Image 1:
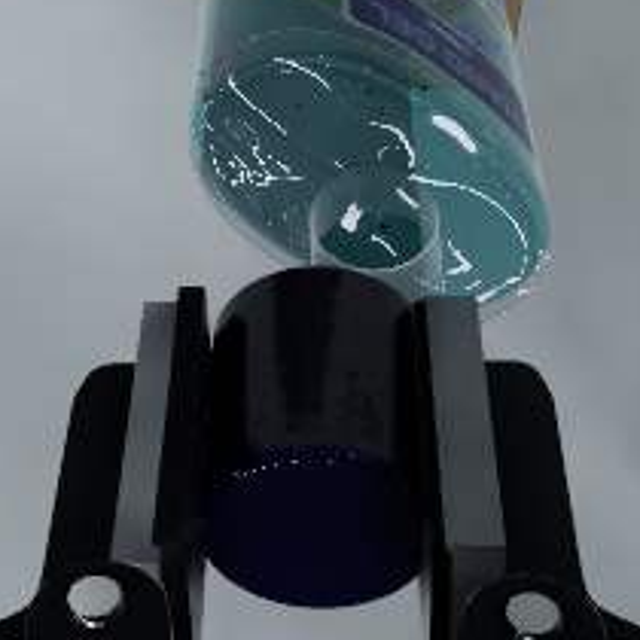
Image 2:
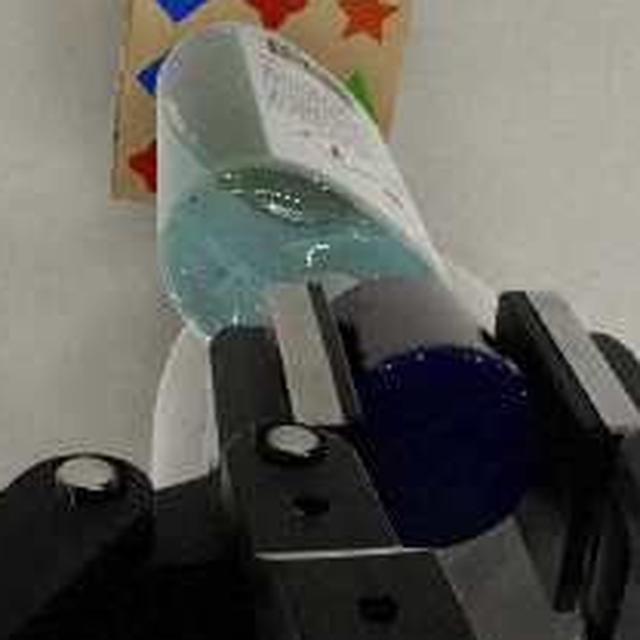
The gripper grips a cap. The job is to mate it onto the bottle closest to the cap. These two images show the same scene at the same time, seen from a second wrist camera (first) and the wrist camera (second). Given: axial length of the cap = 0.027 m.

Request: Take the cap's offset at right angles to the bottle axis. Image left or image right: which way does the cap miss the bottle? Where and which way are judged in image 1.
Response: Image left
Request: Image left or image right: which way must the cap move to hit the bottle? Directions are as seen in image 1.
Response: Image right
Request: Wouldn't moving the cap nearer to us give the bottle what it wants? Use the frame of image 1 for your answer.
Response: Yes
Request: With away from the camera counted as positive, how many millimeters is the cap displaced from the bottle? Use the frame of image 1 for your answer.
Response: 3.3 mm
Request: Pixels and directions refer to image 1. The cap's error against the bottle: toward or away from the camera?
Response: Away
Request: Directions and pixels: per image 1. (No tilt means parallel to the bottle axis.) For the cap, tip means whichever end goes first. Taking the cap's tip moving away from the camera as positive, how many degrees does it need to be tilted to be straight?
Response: 6°
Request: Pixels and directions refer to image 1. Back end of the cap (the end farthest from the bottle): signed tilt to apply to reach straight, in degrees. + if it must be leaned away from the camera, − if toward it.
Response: -6°
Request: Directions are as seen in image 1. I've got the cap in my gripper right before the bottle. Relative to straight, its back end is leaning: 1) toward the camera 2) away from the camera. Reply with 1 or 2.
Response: 2
